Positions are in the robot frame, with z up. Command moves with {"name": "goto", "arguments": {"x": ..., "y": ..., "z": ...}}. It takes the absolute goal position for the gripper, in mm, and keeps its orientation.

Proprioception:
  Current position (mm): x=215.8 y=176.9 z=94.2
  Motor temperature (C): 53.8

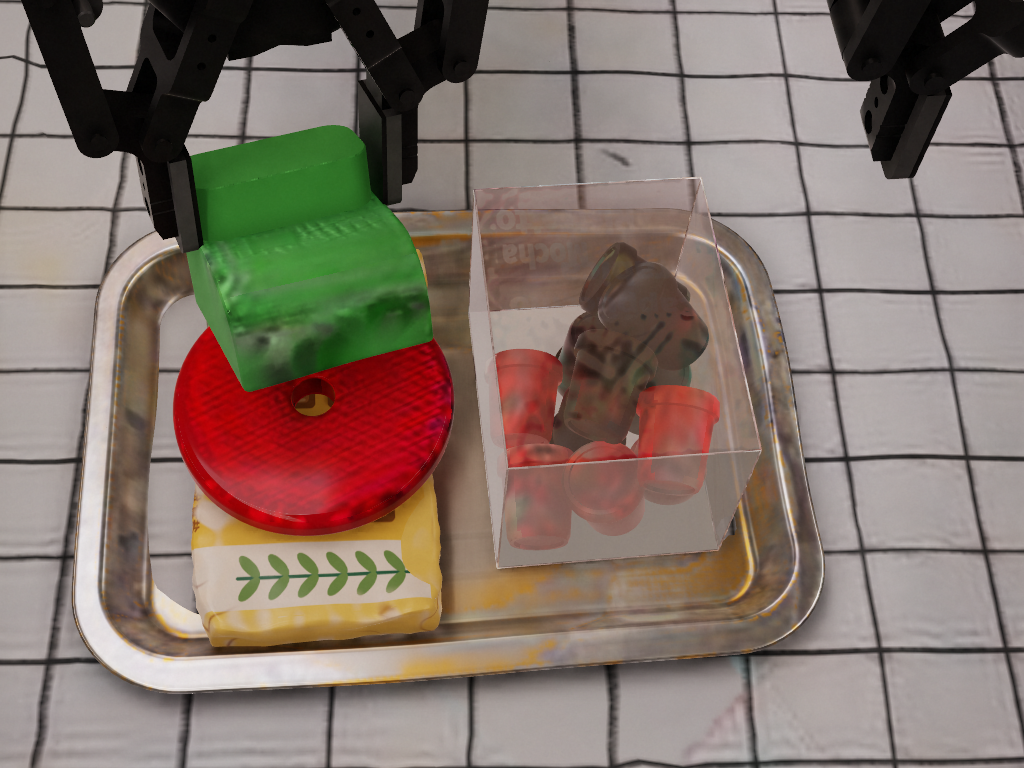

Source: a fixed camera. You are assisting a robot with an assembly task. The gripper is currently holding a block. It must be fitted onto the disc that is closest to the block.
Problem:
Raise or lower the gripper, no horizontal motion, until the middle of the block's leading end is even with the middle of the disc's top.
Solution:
{"name": "goto", "arguments": {"x": 215.8, "y": 176.9, "z": 66.6}}
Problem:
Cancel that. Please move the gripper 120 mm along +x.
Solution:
{"name": "goto", "arguments": {"x": 335.8, "y": 176.9, "z": 94.2}}
